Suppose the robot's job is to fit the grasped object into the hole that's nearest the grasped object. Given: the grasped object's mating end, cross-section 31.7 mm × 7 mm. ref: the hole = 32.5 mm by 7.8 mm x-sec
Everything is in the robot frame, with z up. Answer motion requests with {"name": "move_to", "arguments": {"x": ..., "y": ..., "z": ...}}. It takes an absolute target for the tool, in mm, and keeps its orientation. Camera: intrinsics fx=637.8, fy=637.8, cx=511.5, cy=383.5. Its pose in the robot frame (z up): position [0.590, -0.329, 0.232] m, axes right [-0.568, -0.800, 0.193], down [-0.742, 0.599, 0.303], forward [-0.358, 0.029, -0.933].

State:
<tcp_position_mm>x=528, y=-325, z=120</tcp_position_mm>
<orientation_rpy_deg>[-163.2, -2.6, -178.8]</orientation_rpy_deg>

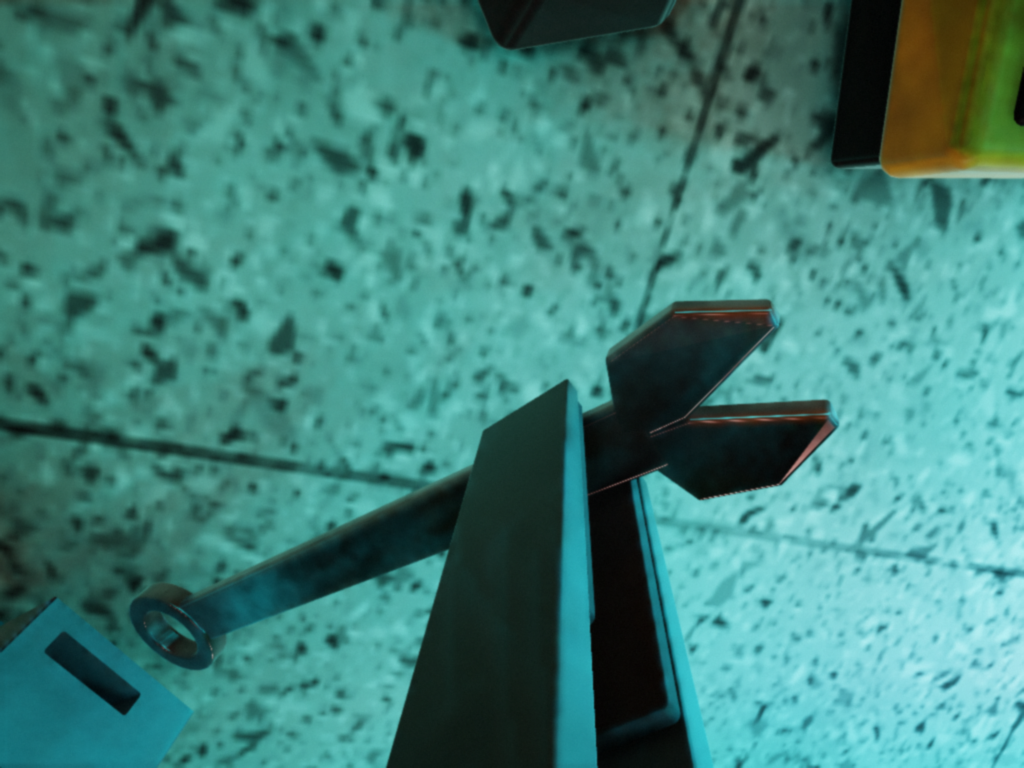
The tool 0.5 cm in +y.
{"name": "move_to", "arguments": {"x": 528, "y": -320, "z": 120}}
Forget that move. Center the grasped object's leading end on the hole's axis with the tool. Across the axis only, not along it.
{"name": "move_to", "arguments": {"x": 534, "y": -318, "z": 135}}
